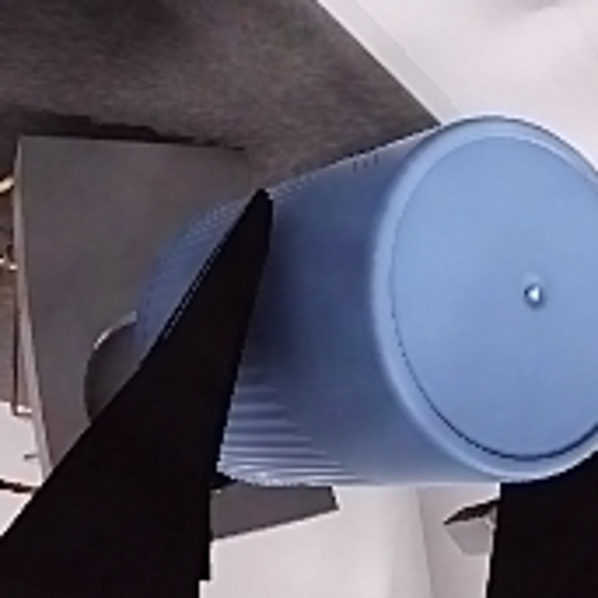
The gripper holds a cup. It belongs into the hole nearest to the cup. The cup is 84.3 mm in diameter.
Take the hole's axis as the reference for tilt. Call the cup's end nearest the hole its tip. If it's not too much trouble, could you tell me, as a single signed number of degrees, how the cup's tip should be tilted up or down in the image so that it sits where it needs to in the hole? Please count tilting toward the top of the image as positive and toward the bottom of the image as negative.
-15.4°
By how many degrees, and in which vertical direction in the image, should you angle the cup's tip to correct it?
15.4° down
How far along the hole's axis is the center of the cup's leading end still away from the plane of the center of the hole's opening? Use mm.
Hard to tell at this size: about 92 to 122 mm. A closer look would help.
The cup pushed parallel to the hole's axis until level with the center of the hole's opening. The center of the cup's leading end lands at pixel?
(177, 415)
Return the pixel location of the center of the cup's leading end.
(279, 339)
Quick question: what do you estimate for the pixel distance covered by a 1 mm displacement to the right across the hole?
2.3
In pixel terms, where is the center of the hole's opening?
(182, 397)
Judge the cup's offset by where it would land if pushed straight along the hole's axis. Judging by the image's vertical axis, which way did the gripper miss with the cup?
Down
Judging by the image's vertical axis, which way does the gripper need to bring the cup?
Up
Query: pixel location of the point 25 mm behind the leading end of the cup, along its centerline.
(314, 333)
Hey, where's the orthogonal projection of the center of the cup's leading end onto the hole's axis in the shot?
(286, 313)
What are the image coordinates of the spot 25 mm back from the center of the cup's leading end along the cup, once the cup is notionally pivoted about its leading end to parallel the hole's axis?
(319, 309)
